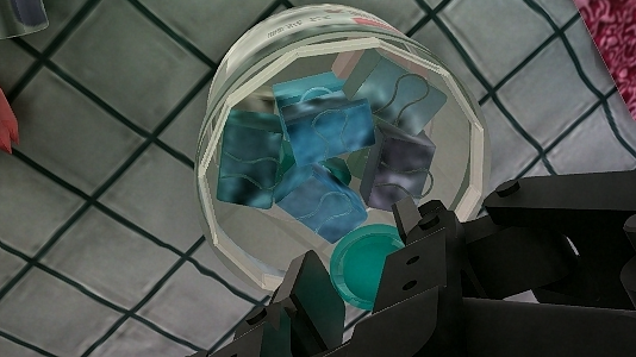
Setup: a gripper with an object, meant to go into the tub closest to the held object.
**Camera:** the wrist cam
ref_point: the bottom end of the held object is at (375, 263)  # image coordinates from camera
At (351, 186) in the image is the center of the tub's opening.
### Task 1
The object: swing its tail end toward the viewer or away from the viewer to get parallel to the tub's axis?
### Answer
Away
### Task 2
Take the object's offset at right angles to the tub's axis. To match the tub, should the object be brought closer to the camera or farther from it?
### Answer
Closer
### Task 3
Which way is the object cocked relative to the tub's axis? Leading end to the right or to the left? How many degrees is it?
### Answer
4.5° right
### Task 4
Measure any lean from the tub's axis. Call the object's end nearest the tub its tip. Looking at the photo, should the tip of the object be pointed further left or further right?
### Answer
It should be pointed further left.
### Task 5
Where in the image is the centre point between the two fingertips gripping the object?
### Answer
(368, 261)
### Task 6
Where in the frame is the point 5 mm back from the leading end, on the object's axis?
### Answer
(377, 271)
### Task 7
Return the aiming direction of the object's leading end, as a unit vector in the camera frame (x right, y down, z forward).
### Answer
[-0.10, -0.31, 0.94]
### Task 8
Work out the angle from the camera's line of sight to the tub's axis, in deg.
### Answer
31.4
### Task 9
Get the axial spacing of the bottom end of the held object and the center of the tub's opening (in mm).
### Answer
14
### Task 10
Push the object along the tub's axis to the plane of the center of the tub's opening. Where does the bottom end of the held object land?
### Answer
(364, 238)
